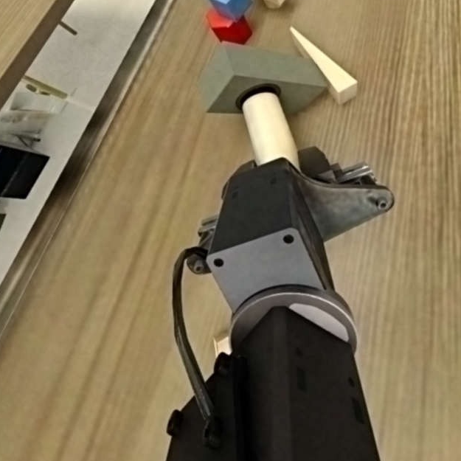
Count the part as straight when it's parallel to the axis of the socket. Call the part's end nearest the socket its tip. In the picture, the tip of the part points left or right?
right

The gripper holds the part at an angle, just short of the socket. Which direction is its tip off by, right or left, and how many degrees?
Right, 2 degrees

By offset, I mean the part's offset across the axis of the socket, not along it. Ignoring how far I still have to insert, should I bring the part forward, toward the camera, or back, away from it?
I should bring it forward.
